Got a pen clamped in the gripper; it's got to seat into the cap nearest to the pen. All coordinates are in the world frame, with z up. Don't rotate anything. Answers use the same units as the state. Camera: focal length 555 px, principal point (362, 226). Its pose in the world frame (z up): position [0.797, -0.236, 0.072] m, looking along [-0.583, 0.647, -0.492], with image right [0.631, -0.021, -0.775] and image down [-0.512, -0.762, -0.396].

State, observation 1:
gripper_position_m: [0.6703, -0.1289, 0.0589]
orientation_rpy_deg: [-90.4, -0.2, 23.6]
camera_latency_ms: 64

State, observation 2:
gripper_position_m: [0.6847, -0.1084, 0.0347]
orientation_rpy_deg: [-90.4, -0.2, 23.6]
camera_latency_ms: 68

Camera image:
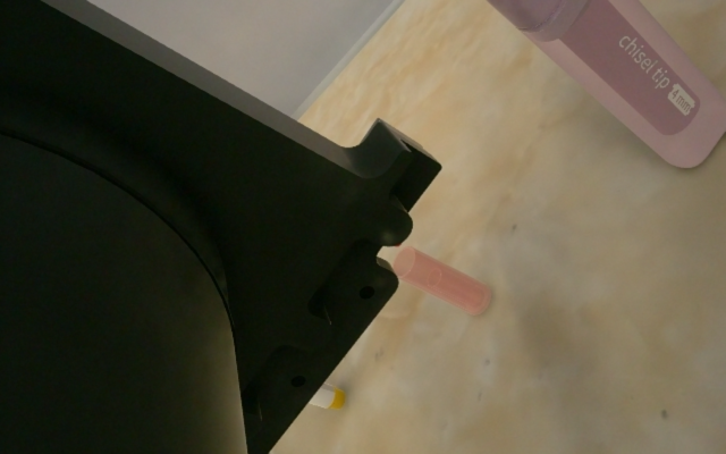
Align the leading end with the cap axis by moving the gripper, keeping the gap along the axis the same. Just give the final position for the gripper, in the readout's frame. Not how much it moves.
[0.6798, -0.1107, 0.0347]
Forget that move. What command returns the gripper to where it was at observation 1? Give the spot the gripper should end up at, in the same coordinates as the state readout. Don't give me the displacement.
[0.6703, -0.1289, 0.0589]
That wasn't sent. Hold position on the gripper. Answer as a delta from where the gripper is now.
[0.0000, 0.0000, 0.0000]
